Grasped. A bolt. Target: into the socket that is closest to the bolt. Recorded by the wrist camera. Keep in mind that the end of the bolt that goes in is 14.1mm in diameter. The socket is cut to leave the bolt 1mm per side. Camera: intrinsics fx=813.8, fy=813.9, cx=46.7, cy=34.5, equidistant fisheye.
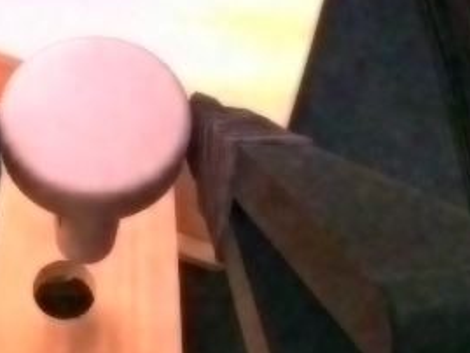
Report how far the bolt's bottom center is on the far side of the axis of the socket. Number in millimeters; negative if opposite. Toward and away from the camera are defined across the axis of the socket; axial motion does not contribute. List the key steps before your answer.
Bottom at (85, 237), socket at (64, 289)
Gap along the axis ≈ 26.2 mm
Pushed straight in, it lands at (81, 276)
Its miss has a component of 14.4 px further from the camera
Scale that way ≈ 3.62 px/mm
Offset = 14.4 / 3.62 = 4.0 mm
So: 4.0

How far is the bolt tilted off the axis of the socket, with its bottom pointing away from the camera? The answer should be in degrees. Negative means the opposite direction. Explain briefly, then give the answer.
If it were straight, the bolt would be seen about 23° from end-on
It's seen about 23° from end-on
Its rear end leans 23 - 23 = 0°
So: 0

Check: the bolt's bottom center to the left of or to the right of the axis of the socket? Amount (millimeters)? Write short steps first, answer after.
Bottom at (85, 237), socket at (64, 289)
Gap along the axis ≈ 26.2 mm
Pushed straight in, it lands at (81, 276)
Its miss has a component of 15.4 px to the right
Scale that way ≈ 3.89 px/mm
Offset = 15.4 / 3.89 = 4.0 mm
So: right, 4.0 mm

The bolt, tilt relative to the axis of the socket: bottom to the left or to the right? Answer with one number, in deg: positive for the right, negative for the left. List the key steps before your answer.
Bottom at (85, 237)
50 mm back along its center line: (94, 125)
If it were straight, that would be at (96, 129)
The difference has a component of 1.8 px to the left
At about 5.67 px/mm, that's 1.8 / 5.67 = 0.3 mm
Its rear end leans asin(0.3 / 50) = 0° that way
So: 0

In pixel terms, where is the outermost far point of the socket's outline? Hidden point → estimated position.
(67, 259)

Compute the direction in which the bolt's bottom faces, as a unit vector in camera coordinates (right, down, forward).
[0.01, 0.61, 0.79]

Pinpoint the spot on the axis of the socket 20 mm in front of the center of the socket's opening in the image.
(66, 262)

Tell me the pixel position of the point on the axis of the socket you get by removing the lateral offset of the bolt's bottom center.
(66, 252)
